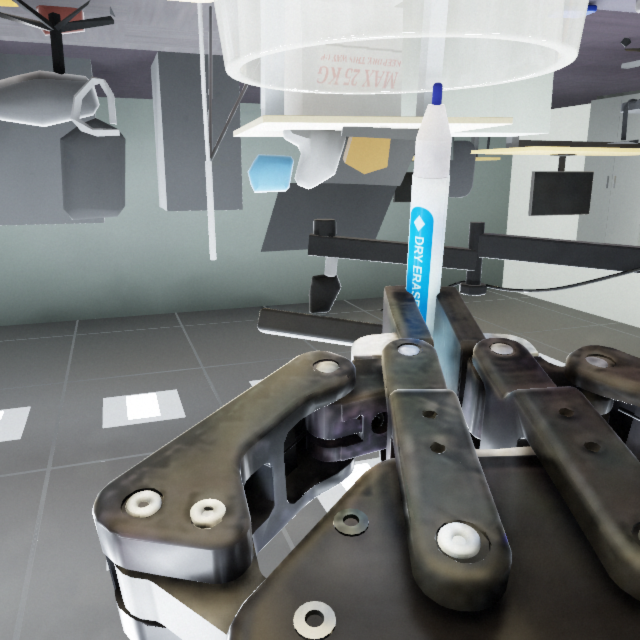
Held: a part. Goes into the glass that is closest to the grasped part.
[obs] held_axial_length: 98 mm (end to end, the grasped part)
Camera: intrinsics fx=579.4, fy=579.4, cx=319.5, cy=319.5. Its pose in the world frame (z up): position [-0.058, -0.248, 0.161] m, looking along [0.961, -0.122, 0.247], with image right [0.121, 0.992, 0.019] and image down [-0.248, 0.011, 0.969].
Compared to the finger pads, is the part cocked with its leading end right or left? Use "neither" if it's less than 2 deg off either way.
neither
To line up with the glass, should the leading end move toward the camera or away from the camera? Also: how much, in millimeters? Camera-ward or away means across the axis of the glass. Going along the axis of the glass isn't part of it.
5.9 mm toward
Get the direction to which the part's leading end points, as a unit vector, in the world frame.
[-0.20, 0.03, -0.98]
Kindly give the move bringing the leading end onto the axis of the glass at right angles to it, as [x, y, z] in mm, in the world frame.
[-5.5, -10.4, 0.0]
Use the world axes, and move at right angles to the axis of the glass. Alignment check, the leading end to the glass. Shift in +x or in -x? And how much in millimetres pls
5.5 mm -x
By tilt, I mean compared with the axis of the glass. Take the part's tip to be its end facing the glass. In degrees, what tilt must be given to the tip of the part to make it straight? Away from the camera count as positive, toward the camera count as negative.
+11°
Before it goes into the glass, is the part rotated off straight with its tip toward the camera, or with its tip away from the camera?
It's rotated with its tip toward the camera.
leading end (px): (438, 82)
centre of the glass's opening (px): (394, 72)
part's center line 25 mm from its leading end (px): (430, 186)
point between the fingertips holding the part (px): (418, 316)
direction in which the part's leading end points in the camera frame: [-0.01, -0.90, -0.44]
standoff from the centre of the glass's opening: 1.7 mm
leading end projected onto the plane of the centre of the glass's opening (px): (438, 74)
